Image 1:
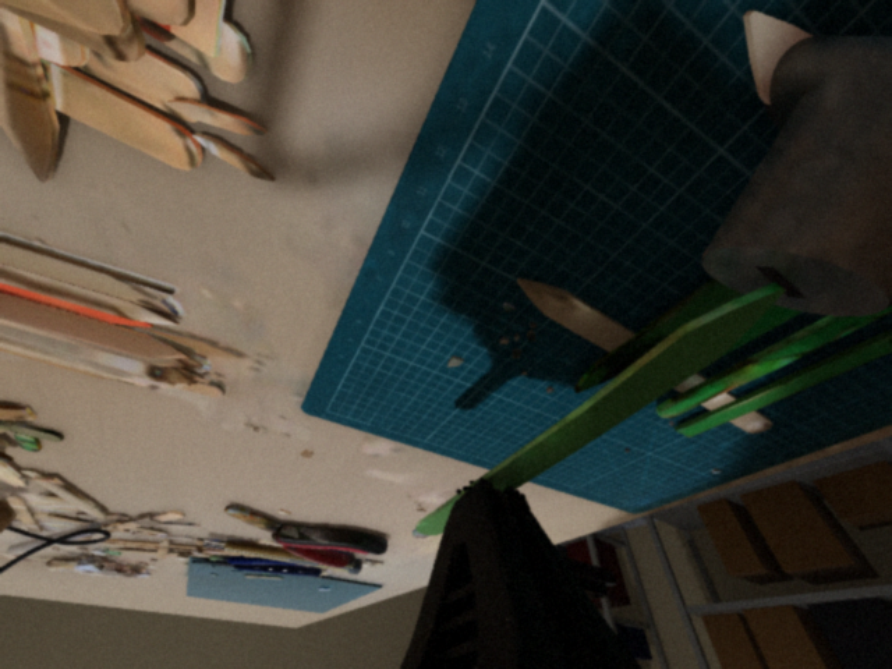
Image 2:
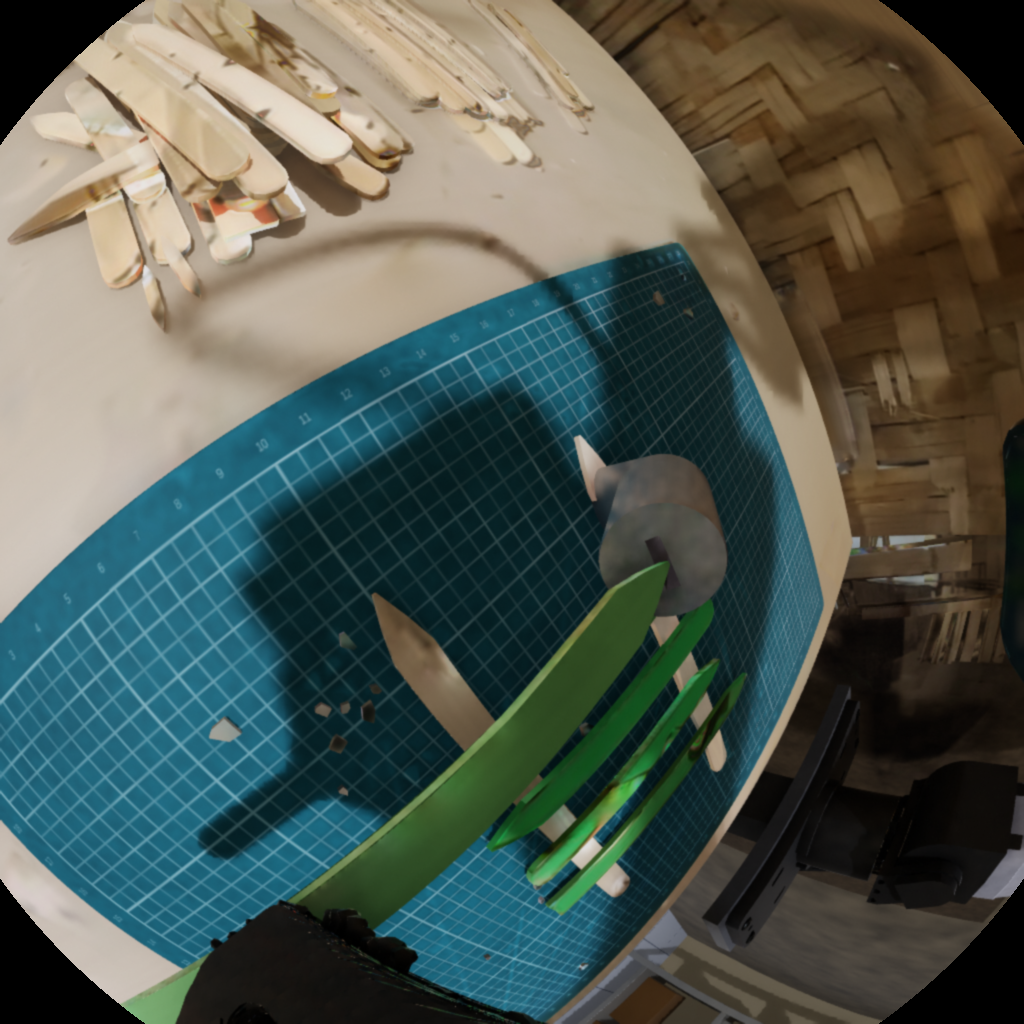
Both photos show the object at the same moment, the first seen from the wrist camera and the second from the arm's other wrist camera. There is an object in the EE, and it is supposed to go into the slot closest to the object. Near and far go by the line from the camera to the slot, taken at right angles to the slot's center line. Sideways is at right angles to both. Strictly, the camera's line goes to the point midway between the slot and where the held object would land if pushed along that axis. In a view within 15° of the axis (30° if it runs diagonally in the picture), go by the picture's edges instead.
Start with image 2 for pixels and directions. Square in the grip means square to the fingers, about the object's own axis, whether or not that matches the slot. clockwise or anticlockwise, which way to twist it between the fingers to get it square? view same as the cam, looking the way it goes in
clockwise
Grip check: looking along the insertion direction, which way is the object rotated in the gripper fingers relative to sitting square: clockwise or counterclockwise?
Counterclockwise
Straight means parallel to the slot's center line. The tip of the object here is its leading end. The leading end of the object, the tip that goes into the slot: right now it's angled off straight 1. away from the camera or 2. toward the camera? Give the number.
2
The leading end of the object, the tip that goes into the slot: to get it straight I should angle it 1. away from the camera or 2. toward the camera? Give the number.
1
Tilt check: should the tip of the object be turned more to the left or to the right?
left
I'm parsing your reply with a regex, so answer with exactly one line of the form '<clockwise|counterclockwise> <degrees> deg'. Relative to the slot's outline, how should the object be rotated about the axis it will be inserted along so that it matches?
clockwise 3 deg
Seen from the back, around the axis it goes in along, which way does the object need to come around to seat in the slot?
Clockwise
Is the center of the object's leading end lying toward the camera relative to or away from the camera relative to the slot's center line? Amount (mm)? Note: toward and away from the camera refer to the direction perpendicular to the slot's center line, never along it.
0.6 mm toward
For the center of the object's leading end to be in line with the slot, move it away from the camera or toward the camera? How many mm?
0.6 mm away
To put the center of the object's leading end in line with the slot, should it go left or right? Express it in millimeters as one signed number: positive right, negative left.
-0.4
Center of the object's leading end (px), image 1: (780, 286)
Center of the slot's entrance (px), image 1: (780, 282)
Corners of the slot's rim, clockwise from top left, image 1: (753, 265), (774, 267), (807, 299), (786, 296)
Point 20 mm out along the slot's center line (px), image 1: (713, 383)
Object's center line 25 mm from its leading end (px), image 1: (651, 374)
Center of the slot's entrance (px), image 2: (663, 563)
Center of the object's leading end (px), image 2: (664, 563)
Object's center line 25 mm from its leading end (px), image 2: (587, 661)
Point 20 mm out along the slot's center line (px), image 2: (659, 632)
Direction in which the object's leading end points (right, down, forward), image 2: [0.65, -0.50, 0.57]
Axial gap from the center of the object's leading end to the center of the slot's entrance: 0.8 mm
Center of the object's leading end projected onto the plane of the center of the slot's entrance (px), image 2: (665, 561)
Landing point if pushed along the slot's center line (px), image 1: (783, 281)
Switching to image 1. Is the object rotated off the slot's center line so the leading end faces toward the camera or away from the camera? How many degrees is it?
15° toward
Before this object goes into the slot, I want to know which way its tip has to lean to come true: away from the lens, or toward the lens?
Away from the lens
